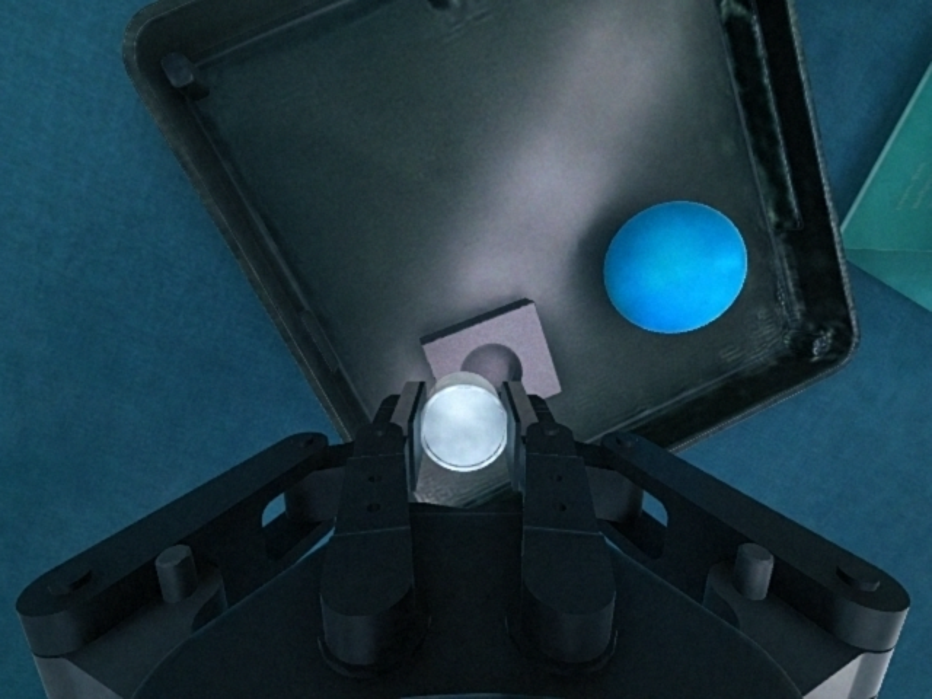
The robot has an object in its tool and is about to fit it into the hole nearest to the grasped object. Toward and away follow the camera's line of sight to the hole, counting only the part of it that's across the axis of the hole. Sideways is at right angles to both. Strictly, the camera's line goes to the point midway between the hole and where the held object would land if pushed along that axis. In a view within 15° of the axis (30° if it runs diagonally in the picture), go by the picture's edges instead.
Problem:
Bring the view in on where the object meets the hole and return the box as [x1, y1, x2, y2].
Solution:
[330, 250, 570, 490]
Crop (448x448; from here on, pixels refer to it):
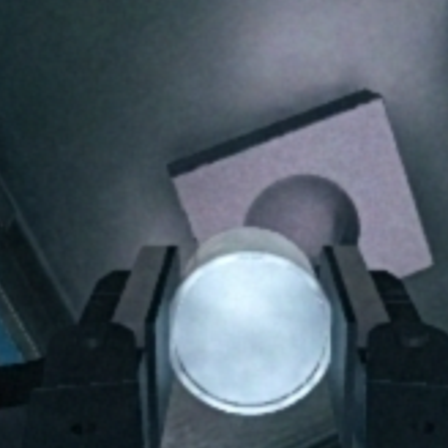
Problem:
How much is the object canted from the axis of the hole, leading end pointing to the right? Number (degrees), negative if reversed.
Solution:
6
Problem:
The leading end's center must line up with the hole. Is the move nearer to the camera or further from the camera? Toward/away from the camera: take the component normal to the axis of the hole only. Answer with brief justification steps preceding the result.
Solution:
Leading end at (248, 292), hole at (301, 232)
Gap along the axis ≈ 64.5 mm
Pushed straight in, it lands at (213, 212)
Its miss has a component of 63.9 px nearer to the camera
Scale that way ≈ 3.36 px/mm
Offset = 63.9 / 3.36 = 19.0 mm
Final answer: Further
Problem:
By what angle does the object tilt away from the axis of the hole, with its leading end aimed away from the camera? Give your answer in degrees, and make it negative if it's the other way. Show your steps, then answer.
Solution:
Leading end at (248, 292)
20 mm back along its center line: (249, 327)
If it were straight, that would be at (265, 331)
The difference has a component of 11.8 px nearer to the camera
At about 5.15 px/mm, that's 11.8 / 5.15 = 2.3 mm
Its rear end leans asin(2.3 / 20) = 7° that way, so its leading end points further from the camera
Final answer: 7
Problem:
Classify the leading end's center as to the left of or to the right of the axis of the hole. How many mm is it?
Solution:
18.2 mm left
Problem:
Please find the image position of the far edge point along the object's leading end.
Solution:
(282, 348)
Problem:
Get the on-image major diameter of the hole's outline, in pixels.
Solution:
120
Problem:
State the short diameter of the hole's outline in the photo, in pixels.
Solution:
112
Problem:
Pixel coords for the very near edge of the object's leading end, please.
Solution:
(213, 235)
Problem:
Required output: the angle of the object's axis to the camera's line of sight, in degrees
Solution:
18
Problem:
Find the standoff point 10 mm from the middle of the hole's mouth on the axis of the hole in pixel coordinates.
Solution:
(309, 243)
